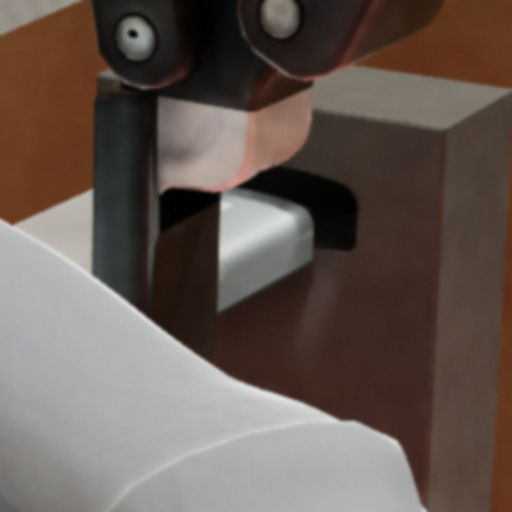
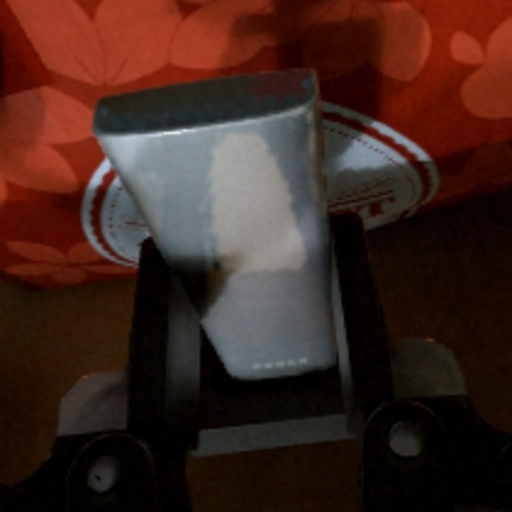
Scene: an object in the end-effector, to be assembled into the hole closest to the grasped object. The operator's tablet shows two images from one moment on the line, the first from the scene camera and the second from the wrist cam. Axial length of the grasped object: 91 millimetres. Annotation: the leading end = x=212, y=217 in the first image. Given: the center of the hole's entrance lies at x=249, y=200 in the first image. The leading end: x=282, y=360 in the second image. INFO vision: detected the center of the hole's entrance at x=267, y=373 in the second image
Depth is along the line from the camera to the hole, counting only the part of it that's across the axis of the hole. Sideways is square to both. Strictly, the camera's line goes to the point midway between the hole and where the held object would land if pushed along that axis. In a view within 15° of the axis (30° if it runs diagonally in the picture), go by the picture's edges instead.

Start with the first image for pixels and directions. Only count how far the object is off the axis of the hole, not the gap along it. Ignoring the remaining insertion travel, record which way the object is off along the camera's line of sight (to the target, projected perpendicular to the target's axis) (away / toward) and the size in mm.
Away, 5.4 mm
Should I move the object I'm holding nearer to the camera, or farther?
I should move it nearer.
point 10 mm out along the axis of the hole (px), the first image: x=216, y=218
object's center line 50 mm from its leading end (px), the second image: x=254, y=266
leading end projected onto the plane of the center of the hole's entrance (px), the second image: x=283, y=362
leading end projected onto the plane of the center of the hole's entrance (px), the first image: x=218, y=214
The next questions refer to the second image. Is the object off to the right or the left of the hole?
It's off to the right.
